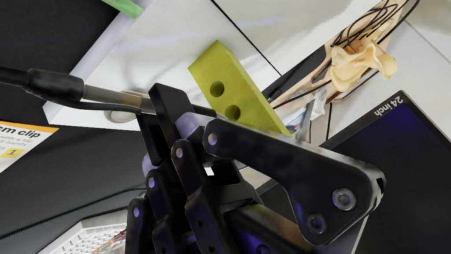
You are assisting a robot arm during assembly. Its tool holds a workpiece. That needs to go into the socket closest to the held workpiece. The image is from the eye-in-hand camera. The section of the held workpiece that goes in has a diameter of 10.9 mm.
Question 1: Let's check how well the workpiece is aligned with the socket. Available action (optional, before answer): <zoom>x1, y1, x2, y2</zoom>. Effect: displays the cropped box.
<zoom>170, 80, 270, 180</zoom>
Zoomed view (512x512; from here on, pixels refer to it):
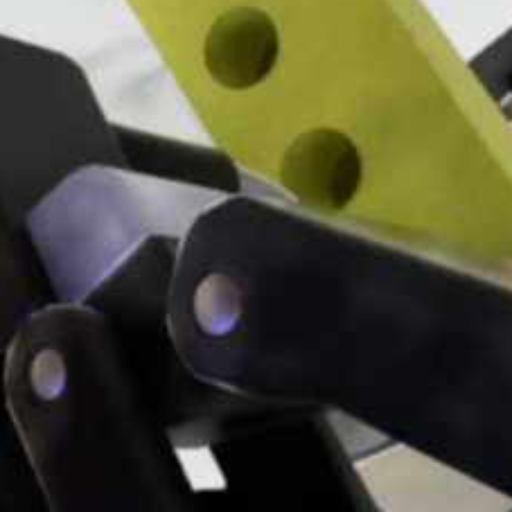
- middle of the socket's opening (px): [320, 171]
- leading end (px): [290, 208]
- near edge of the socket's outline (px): [359, 180]
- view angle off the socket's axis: 26 degrees
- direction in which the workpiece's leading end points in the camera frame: [0.62, 0.11, 0.77]
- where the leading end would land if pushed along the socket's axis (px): [296, 209]
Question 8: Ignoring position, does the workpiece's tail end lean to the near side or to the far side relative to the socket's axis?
far side
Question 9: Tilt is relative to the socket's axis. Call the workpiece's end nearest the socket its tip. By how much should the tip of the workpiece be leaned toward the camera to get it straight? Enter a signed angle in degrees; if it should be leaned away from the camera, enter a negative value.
-12°
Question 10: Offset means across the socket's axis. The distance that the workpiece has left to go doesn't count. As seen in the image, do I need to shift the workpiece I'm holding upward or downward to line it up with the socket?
upward
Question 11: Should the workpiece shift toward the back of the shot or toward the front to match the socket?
Toward the front
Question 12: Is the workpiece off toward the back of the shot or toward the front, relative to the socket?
Toward the back
